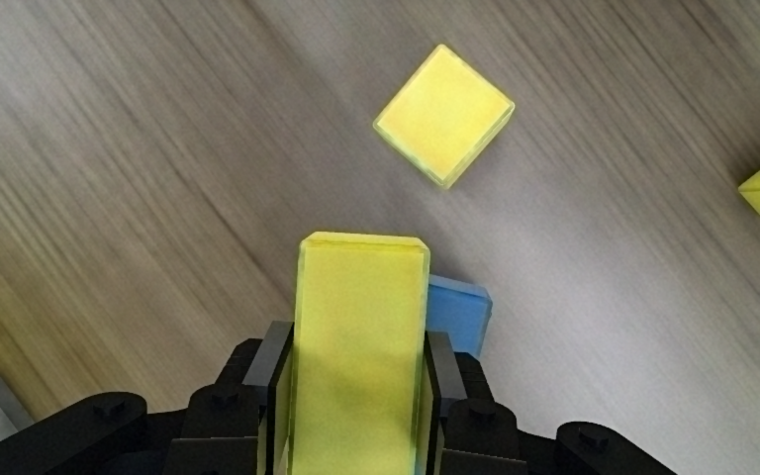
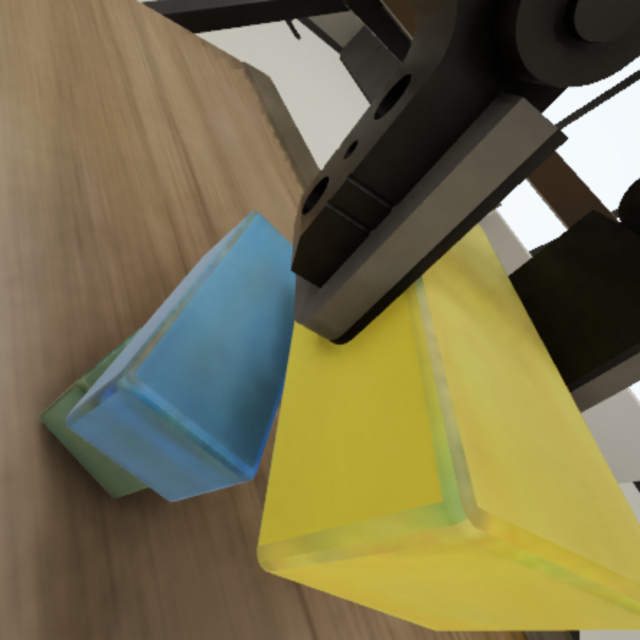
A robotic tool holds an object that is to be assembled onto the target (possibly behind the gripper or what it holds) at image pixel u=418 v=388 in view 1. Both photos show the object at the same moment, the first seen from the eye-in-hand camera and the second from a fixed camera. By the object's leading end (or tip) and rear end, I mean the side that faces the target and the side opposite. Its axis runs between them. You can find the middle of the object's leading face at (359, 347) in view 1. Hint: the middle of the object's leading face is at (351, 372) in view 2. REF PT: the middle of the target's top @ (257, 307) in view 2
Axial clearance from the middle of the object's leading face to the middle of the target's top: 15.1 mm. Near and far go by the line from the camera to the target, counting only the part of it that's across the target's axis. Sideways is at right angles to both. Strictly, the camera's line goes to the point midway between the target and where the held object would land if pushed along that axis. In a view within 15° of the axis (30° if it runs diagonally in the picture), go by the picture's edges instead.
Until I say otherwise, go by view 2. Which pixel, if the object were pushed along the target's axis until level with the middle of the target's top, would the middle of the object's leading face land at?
(298, 395)
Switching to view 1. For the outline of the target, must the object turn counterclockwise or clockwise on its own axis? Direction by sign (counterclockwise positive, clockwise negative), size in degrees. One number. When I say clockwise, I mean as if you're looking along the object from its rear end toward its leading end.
-9
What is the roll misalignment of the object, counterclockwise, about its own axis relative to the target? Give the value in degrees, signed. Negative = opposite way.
9
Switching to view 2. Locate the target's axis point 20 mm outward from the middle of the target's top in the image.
(317, 266)
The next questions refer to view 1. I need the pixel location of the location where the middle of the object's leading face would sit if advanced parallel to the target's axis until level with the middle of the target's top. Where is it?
(367, 336)
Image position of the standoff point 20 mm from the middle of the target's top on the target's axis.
(413, 409)
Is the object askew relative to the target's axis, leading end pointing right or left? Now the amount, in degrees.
left, 8°
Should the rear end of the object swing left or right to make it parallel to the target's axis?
left
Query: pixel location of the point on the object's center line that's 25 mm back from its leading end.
(357, 374)
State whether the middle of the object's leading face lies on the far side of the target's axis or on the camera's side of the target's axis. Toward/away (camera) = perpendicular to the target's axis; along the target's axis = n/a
camera's side
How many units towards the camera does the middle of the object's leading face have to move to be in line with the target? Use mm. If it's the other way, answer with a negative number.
-7.3
